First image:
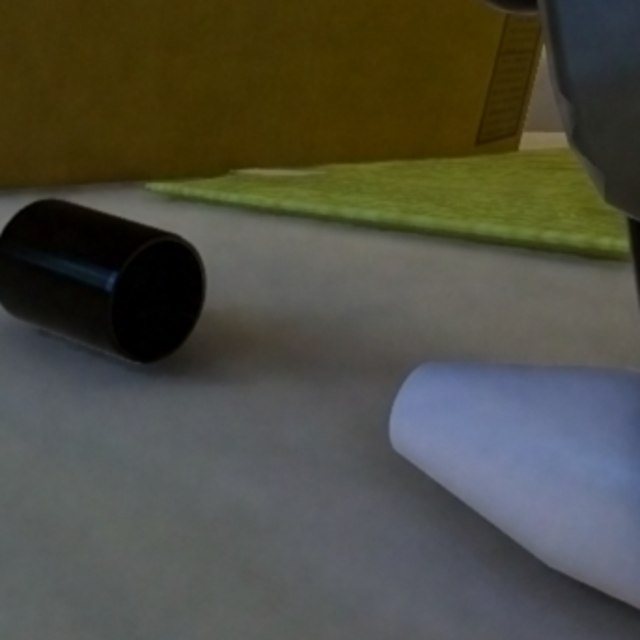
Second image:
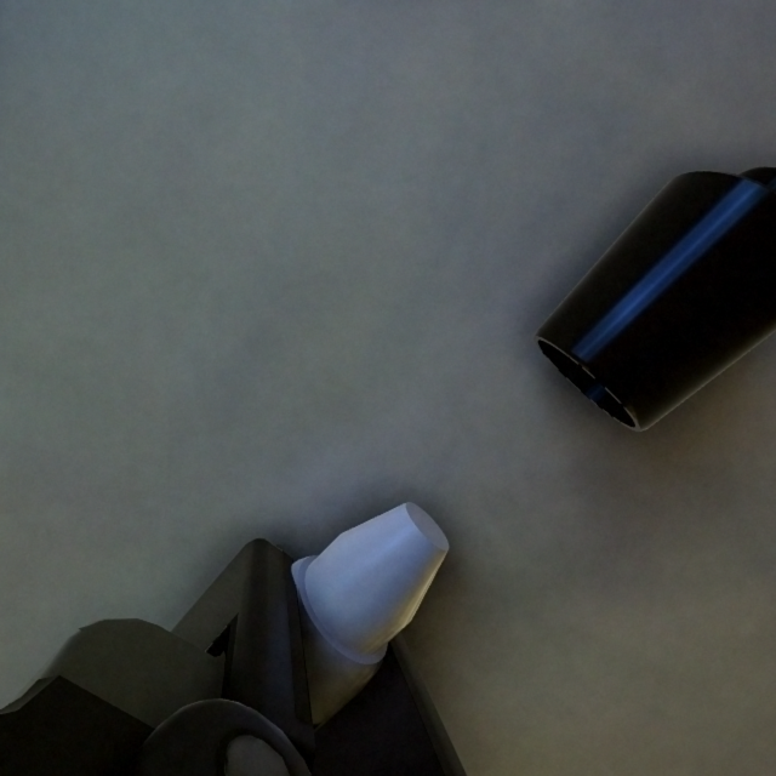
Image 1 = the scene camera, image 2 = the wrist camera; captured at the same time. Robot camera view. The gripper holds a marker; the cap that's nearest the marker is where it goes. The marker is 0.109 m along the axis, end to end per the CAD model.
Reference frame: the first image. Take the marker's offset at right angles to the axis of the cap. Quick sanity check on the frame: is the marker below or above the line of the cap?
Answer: Below
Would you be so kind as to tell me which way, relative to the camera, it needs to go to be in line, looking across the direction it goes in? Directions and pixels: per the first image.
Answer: Toward the camera
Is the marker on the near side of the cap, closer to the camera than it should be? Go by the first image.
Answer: No
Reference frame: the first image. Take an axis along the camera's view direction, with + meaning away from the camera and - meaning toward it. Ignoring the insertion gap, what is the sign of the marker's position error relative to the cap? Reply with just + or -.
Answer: +
